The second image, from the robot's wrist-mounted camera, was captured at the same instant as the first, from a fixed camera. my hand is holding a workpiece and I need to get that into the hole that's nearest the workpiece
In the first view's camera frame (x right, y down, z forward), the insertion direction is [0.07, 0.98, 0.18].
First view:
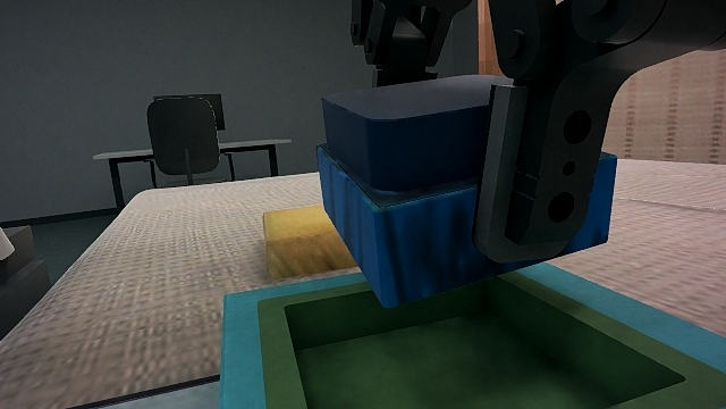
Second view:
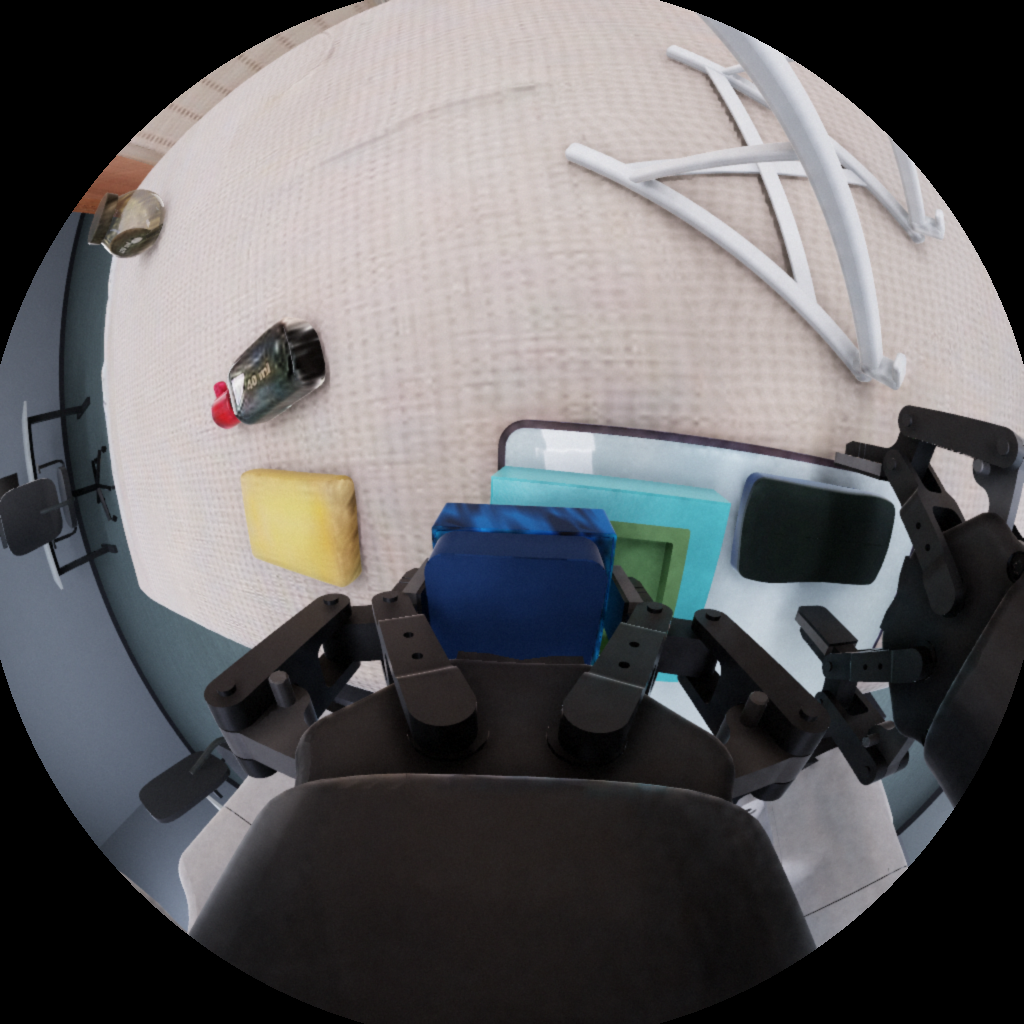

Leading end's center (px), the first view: (444, 225)
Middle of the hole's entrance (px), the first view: (441, 337)
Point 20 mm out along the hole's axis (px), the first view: (437, 256)
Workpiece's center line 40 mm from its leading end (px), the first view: (440, 94)
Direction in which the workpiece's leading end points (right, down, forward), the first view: [0.10, 0.93, 0.36]
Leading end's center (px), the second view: (524, 574)
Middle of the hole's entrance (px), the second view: (594, 600)
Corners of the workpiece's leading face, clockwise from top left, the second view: (445, 500), (610, 509), (589, 632), (451, 625)
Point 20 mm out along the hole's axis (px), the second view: (593, 622)
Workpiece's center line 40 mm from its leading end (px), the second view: (522, 634)
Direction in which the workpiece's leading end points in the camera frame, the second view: [0.04, -0.38, 0.93]
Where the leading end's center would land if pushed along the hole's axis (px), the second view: (531, 558)
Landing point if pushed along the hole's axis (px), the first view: (446, 279)
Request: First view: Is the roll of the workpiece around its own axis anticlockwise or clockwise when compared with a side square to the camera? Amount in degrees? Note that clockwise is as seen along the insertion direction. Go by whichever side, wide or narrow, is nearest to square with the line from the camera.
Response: Anticlockwise, 27 degrees
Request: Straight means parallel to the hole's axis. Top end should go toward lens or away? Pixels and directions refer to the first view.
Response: away
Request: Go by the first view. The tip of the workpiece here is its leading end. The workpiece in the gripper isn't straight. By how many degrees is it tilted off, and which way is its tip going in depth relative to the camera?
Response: 11°, tip away from the camera
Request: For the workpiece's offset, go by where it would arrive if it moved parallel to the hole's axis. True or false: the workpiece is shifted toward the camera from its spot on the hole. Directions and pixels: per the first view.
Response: False
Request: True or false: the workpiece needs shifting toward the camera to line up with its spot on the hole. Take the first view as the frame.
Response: True
